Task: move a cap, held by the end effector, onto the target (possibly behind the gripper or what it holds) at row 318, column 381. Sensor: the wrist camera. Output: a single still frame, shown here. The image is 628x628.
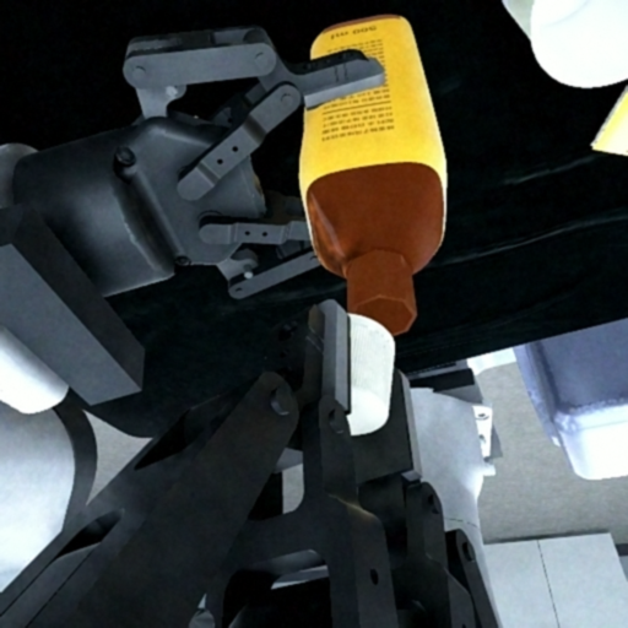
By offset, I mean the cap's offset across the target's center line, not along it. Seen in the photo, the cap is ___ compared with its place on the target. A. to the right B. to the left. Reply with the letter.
B
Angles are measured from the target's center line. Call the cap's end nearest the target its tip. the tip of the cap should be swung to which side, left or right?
left
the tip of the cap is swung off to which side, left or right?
right
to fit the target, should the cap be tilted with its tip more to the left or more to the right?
left
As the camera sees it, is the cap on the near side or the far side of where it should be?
the near side
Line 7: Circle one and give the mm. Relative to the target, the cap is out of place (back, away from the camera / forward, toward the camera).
Forward, toward the camera, 2 mm
